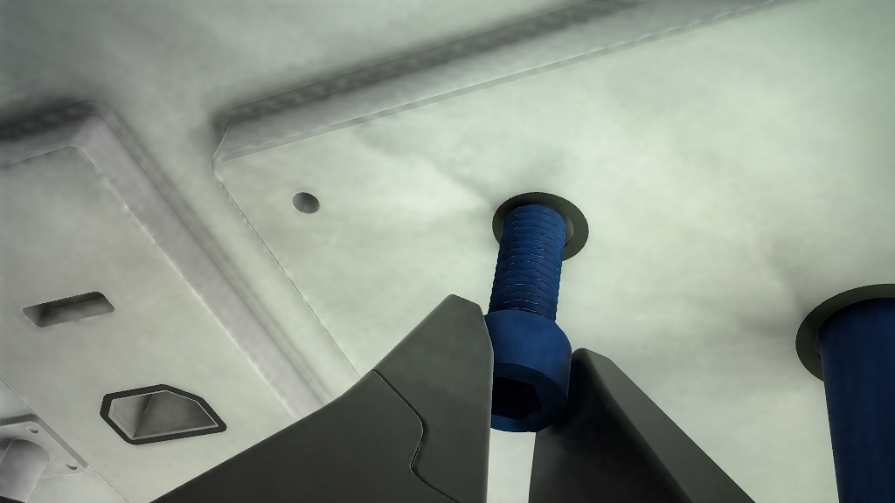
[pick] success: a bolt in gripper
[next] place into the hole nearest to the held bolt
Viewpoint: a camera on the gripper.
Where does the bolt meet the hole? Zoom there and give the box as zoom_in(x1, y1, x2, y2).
zoom_in(390, 130, 740, 480)
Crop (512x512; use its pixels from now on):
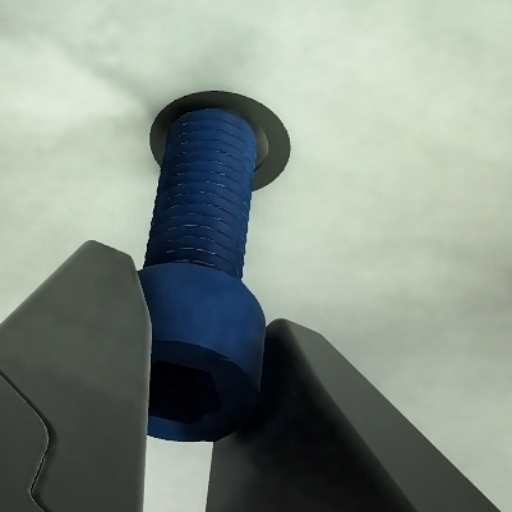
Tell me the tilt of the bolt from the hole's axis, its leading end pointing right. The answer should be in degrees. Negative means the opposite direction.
-0.2
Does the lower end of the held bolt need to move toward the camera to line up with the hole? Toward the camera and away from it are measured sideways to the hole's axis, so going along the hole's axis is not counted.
No
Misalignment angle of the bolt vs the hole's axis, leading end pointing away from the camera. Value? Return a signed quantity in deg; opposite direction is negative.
-0.6
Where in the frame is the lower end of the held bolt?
(211, 142)
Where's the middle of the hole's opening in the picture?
(219, 145)
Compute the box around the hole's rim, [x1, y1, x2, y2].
[171, 108, 268, 180]
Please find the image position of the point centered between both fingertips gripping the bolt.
(184, 318)
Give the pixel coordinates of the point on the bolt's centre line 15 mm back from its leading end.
(193, 265)
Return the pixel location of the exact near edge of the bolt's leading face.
(216, 108)
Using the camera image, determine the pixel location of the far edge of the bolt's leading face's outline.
(206, 174)
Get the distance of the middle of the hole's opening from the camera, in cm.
13.8 cm
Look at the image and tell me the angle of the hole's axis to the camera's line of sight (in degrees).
42.5
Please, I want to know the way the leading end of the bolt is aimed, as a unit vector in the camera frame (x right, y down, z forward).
[0.16, -0.69, 0.70]
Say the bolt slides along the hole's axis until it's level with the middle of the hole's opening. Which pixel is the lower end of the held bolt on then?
(213, 131)
